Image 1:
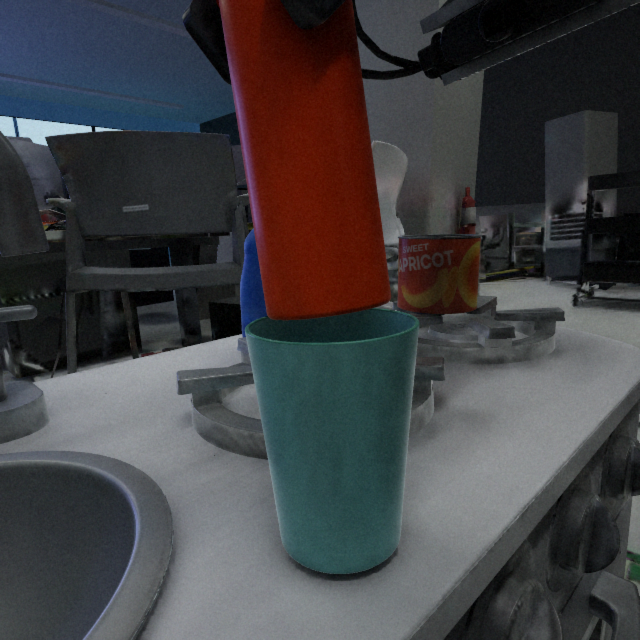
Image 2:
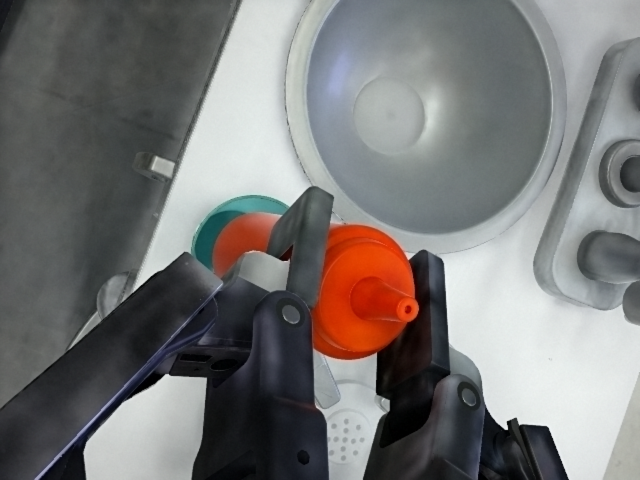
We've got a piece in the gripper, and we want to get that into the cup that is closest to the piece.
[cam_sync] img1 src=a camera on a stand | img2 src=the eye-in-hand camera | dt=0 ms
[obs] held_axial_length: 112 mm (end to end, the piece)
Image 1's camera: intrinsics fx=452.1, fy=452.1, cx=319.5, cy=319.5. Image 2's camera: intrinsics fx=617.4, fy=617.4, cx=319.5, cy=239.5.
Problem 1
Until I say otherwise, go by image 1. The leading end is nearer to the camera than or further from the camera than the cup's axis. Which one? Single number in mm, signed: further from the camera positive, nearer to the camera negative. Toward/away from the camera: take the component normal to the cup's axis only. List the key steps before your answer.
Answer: Leading end at (329, 309), cup at (331, 322)
Gap along the axis ≈ 3.7 mm
Pushed straight in, it lands at (330, 322)
Its miss has a component of 0.1 px nearer to the camera
Scale that way ≈ 0.73 px/mm
Offset = 0.1 / 0.73 = 0.1 mm
Answer: -0.1

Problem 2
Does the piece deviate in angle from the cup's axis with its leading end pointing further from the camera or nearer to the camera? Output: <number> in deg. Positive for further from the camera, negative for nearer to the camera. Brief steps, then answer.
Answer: If it were straight, the piece would be seen about 80° from end-on
It's seen about 84° from end-on
Its rear end leans 84 - 80 = 4° further from the camera, so its leading end points nearer to the camera
Answer: -4

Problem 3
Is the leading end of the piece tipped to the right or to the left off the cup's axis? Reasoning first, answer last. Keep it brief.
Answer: Leading end at (329, 309)
50 mm back along its center line: (303, 125)
If it were straight, that would be at (321, 119)
The difference has a component of 18.8 px to the left
At about 3.8 px/mm, that's 18.8 / 3.8 = 4.9 mm
Its rear end leans asin(4.9 / 50) = 6° that way, so its leading end points to the right
Answer: Right

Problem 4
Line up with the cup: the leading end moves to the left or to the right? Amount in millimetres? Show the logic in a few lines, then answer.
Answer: Leading end at (329, 309), cup at (331, 322)
Gap along the axis ≈ 3.7 mm
Pushed straight in, it lands at (330, 322)
Its miss has a component of 1.6 px to the left
Scale that way ≈ 3.53 px/mm
Offset = 1.6 / 3.53 = 0.5 mm
Answer: Right, 0.5 mm
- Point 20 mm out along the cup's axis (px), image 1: (328, 250)
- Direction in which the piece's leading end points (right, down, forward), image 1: [0.14, 0.98, 0.13]
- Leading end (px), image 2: (256, 257)
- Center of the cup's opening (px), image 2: (254, 257)
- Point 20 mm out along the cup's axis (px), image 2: (263, 262)
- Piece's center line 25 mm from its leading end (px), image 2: (278, 265)
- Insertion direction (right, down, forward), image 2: [-0.28, -0.06, 0.96]
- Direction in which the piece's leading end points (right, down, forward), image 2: [-0.39, -0.08, 0.92]
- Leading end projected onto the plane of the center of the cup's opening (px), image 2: (254, 256)
